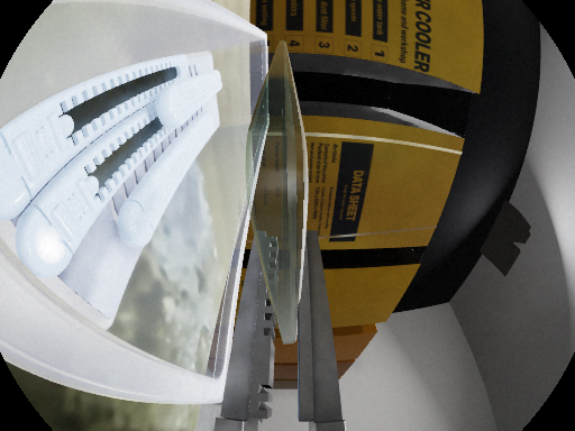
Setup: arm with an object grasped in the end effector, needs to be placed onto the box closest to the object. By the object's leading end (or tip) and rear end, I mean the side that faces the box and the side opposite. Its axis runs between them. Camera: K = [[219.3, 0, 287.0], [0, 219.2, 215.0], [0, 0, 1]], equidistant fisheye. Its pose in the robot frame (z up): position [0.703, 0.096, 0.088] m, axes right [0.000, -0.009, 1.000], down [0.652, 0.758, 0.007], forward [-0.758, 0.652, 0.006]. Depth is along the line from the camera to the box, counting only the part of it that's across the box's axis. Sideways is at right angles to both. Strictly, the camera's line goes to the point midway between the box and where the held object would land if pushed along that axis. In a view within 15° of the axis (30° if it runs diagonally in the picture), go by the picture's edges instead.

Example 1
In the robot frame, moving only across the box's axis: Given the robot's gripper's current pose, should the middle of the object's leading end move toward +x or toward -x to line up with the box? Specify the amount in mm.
Hard to tell from this view: probably between 24.0 mm +x and 35.0 mm +x. I'd look again from closer, or from another side.
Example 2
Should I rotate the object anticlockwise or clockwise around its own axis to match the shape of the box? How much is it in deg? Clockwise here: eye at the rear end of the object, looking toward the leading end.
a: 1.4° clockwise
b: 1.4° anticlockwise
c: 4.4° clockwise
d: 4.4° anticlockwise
c
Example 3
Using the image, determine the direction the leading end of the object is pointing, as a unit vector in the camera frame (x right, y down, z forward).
[-1.00, 0.03, 0.00]
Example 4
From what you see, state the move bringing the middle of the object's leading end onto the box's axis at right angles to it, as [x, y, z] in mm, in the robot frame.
[25.5, -15.6, 0.0]
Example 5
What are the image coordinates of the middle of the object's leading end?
x=279, y=122
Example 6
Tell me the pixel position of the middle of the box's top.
x=250, y=111
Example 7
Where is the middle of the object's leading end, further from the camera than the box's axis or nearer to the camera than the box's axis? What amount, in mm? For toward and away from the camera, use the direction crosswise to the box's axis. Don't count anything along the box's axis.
Unclear from this view: somewhere between 18.0 mm further and 37.0 mm further. I'd look again from closer, or from another side.
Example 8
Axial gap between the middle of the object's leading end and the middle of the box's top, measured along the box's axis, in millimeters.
17.9 mm
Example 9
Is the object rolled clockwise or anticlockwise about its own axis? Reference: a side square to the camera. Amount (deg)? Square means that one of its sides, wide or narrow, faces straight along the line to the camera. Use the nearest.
Anticlockwise, 23.5°
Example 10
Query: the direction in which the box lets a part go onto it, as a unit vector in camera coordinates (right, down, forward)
[-1.00, -0.01, -0.01]
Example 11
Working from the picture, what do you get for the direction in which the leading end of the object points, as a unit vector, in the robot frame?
[0.01, 0.03, -1.00]
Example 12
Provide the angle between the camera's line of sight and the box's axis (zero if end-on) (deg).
80.8°
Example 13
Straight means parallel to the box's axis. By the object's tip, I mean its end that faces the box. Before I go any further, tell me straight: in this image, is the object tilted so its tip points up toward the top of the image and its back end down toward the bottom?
No
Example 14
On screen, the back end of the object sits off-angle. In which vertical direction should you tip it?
Down
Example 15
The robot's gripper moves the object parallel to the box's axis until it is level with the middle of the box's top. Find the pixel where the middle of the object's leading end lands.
x=256, y=122
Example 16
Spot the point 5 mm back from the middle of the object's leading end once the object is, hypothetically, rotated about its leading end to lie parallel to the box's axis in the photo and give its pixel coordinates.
x=286, y=122
